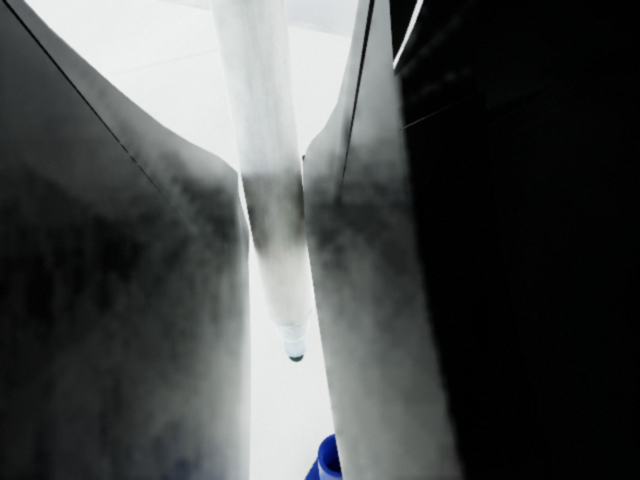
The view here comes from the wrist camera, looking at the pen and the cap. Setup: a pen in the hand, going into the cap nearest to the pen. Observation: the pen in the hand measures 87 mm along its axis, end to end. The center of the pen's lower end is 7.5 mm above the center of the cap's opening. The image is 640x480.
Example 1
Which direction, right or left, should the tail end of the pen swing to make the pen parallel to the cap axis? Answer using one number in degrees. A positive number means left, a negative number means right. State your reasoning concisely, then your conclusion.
Bottom at (297, 358)
50 mm back along its center line: (269, 156)
If it were straight, that would be at (273, 171)
The difference has a component of 3.8 px left
At about 6.69 px/mm, that's 3.8 / 6.69 = 0.6 mm
Its tail end leans asin(0.6 / 50) = 1° that way, so its bottom points right
Answer: -1
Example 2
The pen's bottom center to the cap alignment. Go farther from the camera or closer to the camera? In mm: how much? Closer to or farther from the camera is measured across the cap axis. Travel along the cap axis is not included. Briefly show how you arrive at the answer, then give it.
Bottom at (297, 358), cap at (340, 453)
Gap along the axis ≈ 7.5 mm
Pushed straight in, it lands at (299, 377)
Its miss has a component of 79.6 px farther from the camera
Scale that way ≈ 4.46 px/mm
Offset = 79.6 / 4.46 = 17.8 mm
Answer: 17.8 mm closer
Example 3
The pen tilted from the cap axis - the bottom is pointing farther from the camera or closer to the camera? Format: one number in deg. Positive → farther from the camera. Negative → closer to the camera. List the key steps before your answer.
Bottom at (297, 358)
50 mm back along its center line: (269, 156)
If it were straight, that would be at (273, 171)
The difference has a component of 16.8 px farther from the camera
At about 4.16 px/mm, that's 16.8 / 4.16 = 4.0 mm
Its tail end leans asin(4.0 / 50) = 5° that way, so its bottom points closer to the camera
Answer: -5
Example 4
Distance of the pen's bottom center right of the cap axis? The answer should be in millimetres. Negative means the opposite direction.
-7.0
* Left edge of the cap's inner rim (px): (321, 455)
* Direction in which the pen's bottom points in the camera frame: [0.06, 0.75, 0.66]
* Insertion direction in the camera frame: [0.04, 0.70, 0.72]
